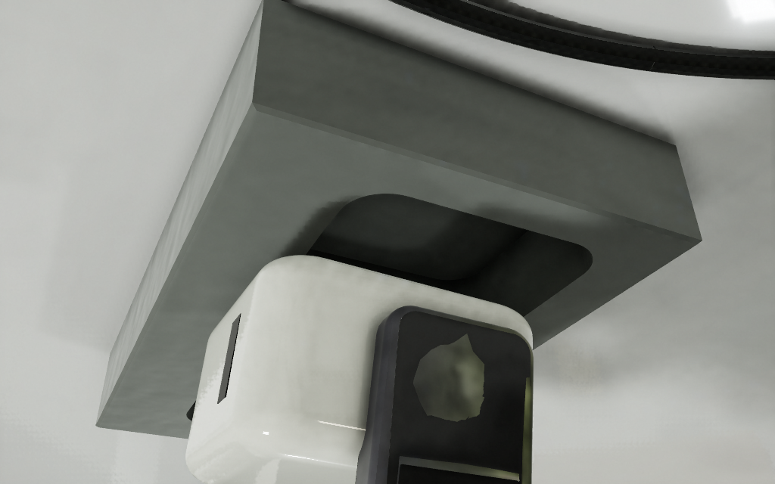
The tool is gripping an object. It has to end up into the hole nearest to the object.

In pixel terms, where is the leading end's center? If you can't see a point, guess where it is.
[363, 317]
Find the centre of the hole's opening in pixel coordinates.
[425, 285]
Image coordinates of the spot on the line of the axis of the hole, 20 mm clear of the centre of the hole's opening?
[429, 392]
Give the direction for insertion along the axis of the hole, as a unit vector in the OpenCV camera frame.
[-0.01, -0.84, 0.54]
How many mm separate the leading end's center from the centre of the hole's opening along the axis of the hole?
7.5 mm
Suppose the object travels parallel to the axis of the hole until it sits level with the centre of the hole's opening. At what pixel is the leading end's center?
[363, 279]
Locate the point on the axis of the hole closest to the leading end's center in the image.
[426, 323]
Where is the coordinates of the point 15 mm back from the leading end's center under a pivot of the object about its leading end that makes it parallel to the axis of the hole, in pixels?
[363, 401]
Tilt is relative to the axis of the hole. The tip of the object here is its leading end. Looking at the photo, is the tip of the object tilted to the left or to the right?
To the right.
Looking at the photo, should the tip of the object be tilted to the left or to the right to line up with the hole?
To the left.
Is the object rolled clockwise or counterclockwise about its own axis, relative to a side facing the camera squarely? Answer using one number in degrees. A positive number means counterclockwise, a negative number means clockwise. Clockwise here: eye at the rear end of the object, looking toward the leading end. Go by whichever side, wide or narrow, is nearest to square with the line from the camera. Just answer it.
-21
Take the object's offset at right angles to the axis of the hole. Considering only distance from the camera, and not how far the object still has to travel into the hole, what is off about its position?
It is too close to the camera
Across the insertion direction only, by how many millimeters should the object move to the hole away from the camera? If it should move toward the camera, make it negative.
+2.9 mm
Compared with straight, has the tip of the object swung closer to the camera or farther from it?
closer
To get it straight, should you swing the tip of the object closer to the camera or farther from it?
farther
